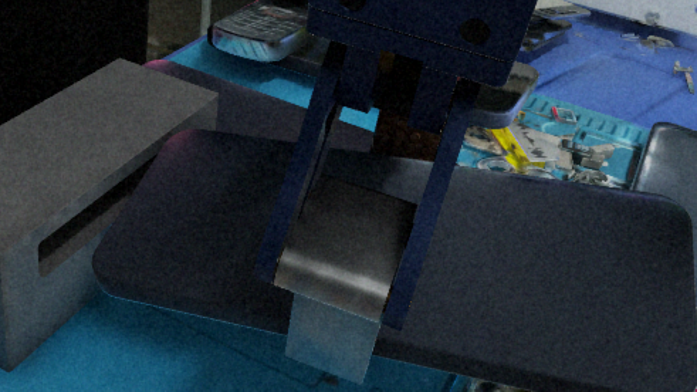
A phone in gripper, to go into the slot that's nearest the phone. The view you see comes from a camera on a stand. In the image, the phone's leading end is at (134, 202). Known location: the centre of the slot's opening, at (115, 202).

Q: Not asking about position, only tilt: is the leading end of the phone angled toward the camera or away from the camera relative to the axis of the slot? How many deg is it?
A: 0°
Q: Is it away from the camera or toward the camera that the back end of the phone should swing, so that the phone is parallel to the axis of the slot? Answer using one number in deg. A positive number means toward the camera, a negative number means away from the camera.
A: 0
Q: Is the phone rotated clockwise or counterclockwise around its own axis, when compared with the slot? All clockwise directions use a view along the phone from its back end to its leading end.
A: counterclockwise
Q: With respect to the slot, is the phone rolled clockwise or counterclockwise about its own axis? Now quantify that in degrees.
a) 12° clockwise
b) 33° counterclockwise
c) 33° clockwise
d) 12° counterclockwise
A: d
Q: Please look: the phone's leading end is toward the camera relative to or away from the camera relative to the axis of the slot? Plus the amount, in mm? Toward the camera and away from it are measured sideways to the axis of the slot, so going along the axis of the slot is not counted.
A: 1 mm toward
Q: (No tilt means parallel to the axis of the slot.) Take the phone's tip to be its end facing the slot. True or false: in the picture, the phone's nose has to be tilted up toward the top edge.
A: True
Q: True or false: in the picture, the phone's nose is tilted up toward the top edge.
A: False
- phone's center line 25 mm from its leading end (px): (202, 214)
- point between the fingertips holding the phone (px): (360, 276)
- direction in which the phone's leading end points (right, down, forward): [-0.93, -0.13, 0.34]
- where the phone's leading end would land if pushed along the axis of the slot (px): (117, 194)
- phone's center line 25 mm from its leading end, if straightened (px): (197, 229)
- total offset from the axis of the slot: 3 mm
